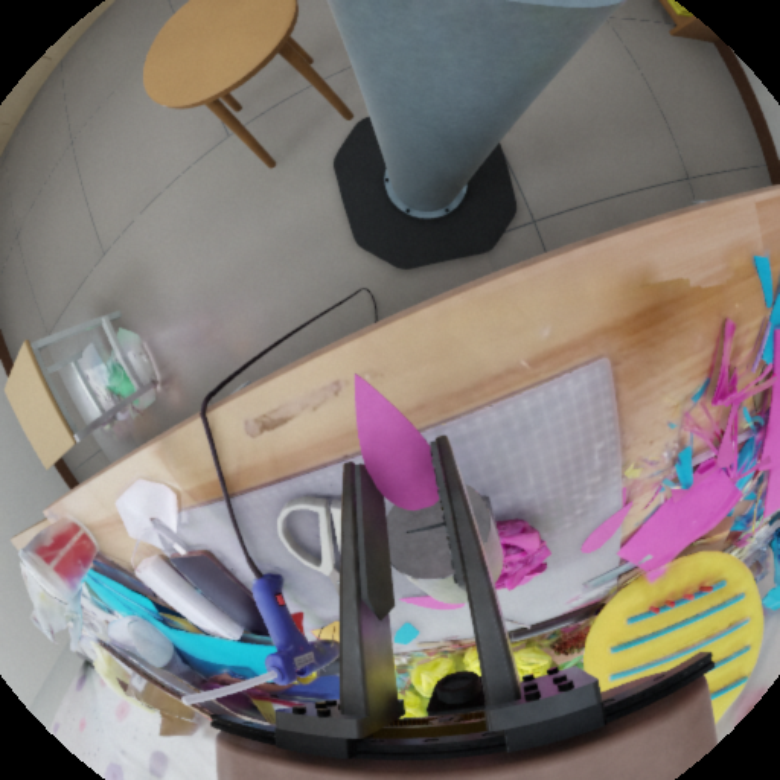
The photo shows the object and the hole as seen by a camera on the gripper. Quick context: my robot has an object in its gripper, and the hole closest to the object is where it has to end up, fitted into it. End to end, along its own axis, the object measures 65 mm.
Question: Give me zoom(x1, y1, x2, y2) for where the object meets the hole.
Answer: zoom(300, 330, 530, 560)
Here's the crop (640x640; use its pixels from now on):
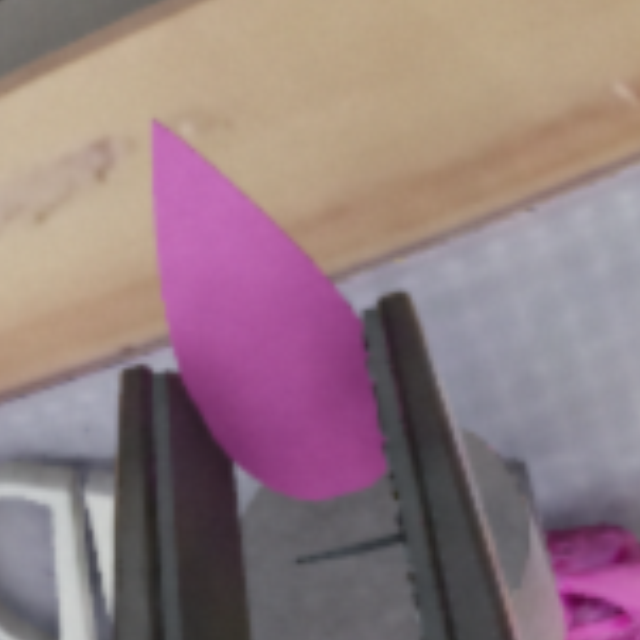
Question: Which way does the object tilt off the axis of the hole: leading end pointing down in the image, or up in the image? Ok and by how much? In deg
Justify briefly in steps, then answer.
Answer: Leading end at (343, 493)
50 mm back along its center line: (206, 224)
If it were straight, that would be at (201, 281)
The difference has a component of 65.1 px up in the image
At about 6.08 px/mm, that's 65.1 / 6.08 = 10.7 mm
Its rear end leans asin(10.7 / 50) = 12° that way, so its leading end points down in the image
=> down, 12 deg
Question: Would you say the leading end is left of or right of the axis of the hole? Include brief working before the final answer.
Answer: Leading end at (343, 493), hole at (371, 545)
Gap along the axis ≈ 22.0 mm
Pushed straight in, it lands at (383, 552)
Its miss has a component of 11.4 px right
Scale that way ≈ 5.83 px/mm
Offset = 11.4 / 5.83 = 2.0 mm
=> right
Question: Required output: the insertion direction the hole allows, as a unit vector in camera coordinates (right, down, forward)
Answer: [0.38, 0.72, 0.58]
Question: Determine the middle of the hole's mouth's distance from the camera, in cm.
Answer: 16.1 cm
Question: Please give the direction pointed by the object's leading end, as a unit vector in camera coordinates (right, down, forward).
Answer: [0.38, 0.83, 0.40]
